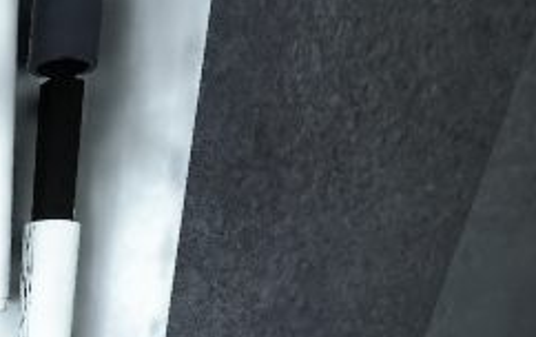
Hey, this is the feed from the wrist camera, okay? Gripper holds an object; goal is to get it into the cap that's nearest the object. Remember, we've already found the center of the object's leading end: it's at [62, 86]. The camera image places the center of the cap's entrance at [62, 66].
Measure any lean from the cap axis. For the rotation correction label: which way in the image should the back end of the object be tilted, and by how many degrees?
Left, 2°
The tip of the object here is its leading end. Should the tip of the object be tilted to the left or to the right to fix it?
The tip should be tilted to the right.
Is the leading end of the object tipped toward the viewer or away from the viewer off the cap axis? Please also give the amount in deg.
8 degrees away
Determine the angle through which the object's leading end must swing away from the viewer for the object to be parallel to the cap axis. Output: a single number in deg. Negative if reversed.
-8
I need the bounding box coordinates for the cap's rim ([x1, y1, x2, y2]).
[35, 56, 89, 75]
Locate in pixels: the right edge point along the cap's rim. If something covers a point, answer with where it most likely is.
[89, 65]
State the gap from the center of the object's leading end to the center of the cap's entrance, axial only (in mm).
4.2
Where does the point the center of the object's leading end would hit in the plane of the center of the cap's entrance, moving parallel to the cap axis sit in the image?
[63, 69]
